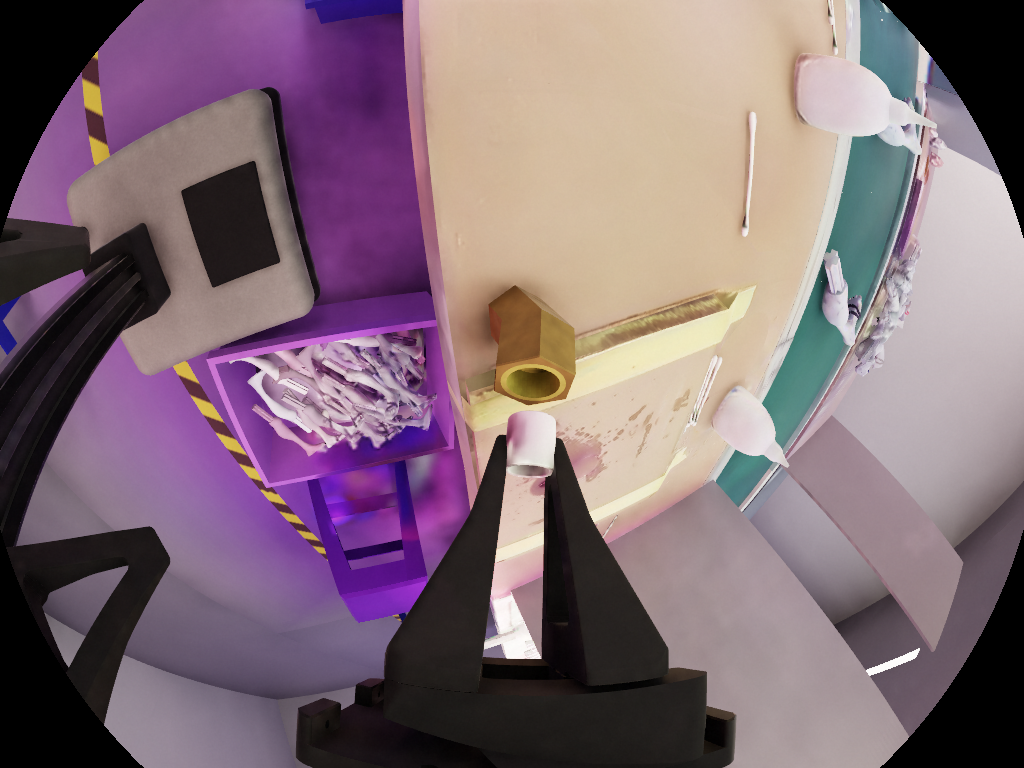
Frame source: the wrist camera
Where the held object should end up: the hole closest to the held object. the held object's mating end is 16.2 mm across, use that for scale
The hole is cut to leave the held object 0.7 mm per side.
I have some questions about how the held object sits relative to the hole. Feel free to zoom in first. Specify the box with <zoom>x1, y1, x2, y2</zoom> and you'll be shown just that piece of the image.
<zoom>470, 350, 620, 500</zoom>
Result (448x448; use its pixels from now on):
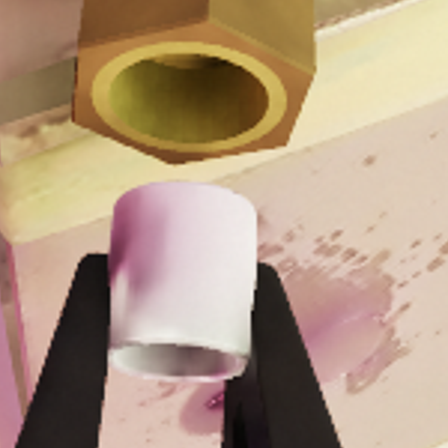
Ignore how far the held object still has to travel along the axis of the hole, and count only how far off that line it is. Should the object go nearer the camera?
Yes
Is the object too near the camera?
No
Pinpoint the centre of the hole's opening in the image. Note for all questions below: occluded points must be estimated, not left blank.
(188, 100)
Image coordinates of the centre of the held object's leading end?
(184, 210)
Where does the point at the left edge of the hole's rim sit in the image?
(108, 96)
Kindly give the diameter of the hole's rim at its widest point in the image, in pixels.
161
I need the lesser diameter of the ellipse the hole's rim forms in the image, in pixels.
90
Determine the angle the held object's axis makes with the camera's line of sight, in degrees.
66.1
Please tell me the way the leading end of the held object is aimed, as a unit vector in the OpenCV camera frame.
[0.07, -0.87, 0.49]
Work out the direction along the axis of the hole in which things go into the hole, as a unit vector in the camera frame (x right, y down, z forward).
[0.08, -0.83, 0.55]
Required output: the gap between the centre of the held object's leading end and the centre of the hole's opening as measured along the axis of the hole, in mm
8.8
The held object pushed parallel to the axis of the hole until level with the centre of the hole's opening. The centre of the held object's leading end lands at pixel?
(188, 142)
